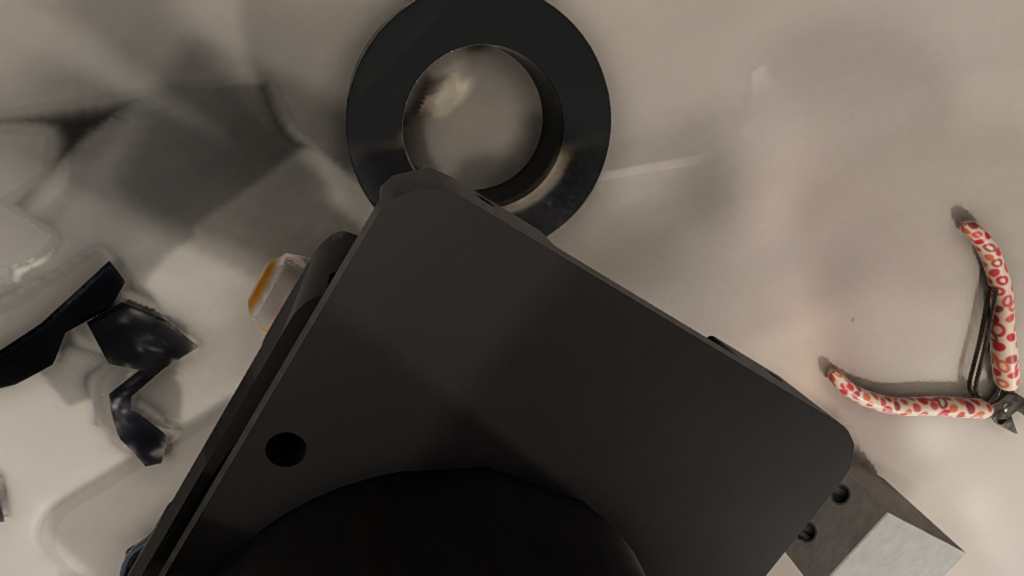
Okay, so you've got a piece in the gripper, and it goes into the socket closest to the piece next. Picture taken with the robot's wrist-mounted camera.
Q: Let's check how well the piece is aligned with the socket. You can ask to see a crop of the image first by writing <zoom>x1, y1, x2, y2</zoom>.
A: <zoom>760, 476, 860, 576</zoom>
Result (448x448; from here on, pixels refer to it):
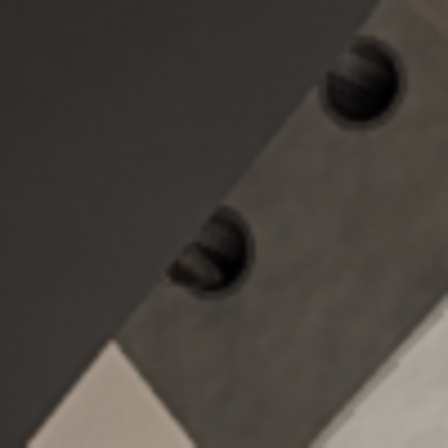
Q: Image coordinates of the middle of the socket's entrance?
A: (212, 252)
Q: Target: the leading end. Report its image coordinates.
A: (213, 278)
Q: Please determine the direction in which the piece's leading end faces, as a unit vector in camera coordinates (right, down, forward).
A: [0.81, 0.44, 0.38]
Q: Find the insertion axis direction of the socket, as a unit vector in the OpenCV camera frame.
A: [0.81, 0.44, 0.38]
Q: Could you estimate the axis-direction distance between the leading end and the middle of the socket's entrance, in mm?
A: 3.0 mm
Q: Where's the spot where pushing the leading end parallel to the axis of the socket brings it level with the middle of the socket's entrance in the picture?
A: (238, 289)
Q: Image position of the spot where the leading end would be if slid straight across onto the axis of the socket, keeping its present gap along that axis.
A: (188, 240)
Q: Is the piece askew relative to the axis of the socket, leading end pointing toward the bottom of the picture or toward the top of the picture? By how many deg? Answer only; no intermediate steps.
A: 0°
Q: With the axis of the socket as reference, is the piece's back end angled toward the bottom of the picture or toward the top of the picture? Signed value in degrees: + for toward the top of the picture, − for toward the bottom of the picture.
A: 0
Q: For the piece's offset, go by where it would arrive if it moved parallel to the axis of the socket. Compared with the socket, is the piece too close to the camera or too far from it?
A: Too close
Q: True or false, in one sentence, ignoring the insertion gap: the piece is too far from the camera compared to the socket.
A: False, it is not too far from the camera.
